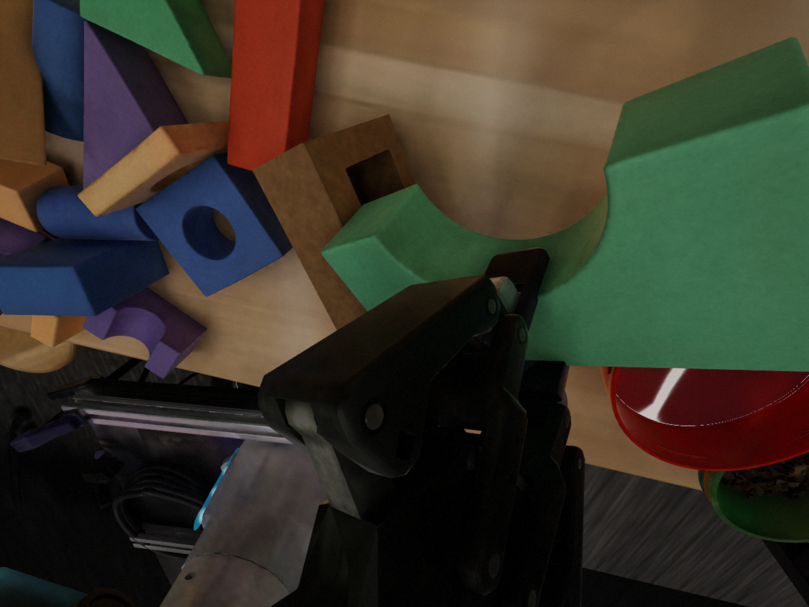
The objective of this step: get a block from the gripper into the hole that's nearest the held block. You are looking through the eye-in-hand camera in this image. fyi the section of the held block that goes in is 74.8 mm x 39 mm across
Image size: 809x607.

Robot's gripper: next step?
Tilt the block's tail end 4 degrees to the far side, pivoting on its leading end. Roll it 13 degrees clockwise, as seen from its tail end. Move the block 30.1 mm toward the top of the picture and 25.2 mm to the far side. Then guide it straight in.

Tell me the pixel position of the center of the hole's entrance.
(396, 225)

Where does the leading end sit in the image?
(385, 285)

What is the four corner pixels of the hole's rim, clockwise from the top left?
(344, 168), (389, 148), (436, 269), (403, 301)

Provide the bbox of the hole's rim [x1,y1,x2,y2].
[344, 148, 436, 301]

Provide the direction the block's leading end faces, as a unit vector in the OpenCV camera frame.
[-0.73, 0.08, 0.68]

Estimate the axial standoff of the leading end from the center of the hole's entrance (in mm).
4.8

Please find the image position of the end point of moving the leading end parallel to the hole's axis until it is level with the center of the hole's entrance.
(378, 286)

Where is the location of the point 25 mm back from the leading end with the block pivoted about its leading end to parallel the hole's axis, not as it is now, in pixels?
(424, 280)
